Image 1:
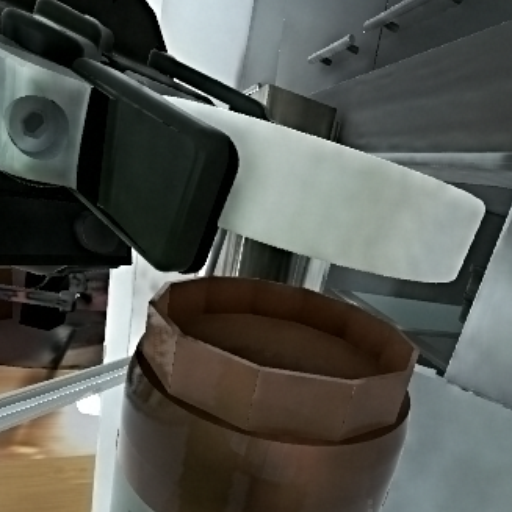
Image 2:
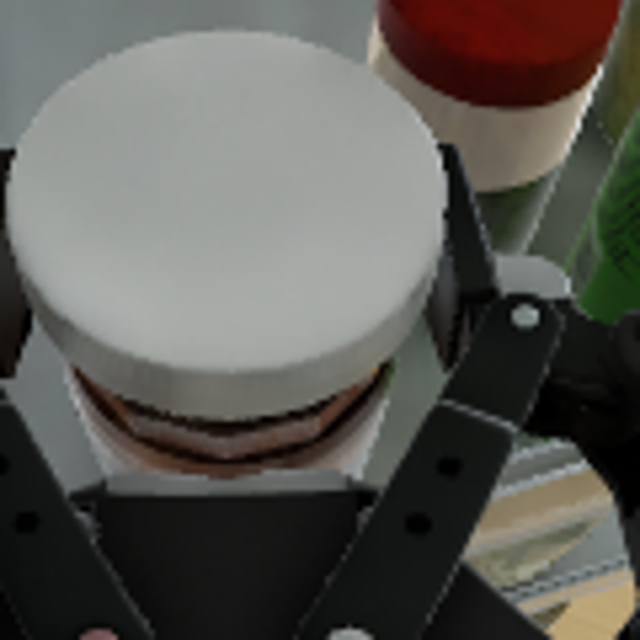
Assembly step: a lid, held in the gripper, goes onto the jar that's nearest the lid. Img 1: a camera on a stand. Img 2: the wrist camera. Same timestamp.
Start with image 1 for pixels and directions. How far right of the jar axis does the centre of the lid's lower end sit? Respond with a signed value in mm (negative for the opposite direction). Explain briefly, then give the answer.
Lower end at (302, 223), jar at (290, 315)
Gap along the axis ≈ 22.7 mm
Pushed straight on, it lands at (281, 311)
Its miss has a component of 8.9 px left
Scale that way ≈ 3.9 px/mm
Offset = 8.9 / 3.9 = 2.3 mm
Final answer: -2.3
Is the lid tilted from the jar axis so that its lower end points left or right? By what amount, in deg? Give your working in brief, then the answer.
Lower end at (302, 223)
10 mm back along its center line: (314, 181)
If it were straight, that would be at (312, 180)
The difference has a component of 2.5 px right
At about 4.34 px/mm, that's 2.5 / 4.34 = 0.6 mm
Its back end leans asin(0.6 / 10) = 3° that way, so its lower end points left
Final answer: 3° left
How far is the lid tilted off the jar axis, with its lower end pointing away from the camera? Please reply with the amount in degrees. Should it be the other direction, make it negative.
3
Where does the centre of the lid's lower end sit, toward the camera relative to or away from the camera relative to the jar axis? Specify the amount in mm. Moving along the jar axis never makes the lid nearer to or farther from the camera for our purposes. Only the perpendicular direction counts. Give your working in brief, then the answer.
Image 1: lower end at (302, 223), jar at (290, 315)
Image 2: lower end at (227, 231), jar at (228, 279)
Let g be the gap along the axis, d the offset away from image 1's camera, and s the offset to the right in image 1
s ≈ -2.3 mm
In image 1 it looks 22.0 mm out along the axis: 0.95 g + 0.3 d = 22.0
In image 2 it looks 0.2 mm across the axis (right is positive): -0.84 d - 0.54 s = 0.2
Solving: g = 22.8 mm, d = 1.2 mm
Final answer: 1.2 mm away
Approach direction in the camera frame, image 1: [-0.23, 0.92, 0.31]
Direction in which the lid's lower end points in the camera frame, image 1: [-0.29, 0.89, 0.35]
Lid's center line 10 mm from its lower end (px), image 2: (226, 197)
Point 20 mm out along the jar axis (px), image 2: (226, 227)
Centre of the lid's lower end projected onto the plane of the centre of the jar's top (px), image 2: (229, 291)
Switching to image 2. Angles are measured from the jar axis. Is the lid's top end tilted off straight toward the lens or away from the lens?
Away from the lens, 4 degrees.
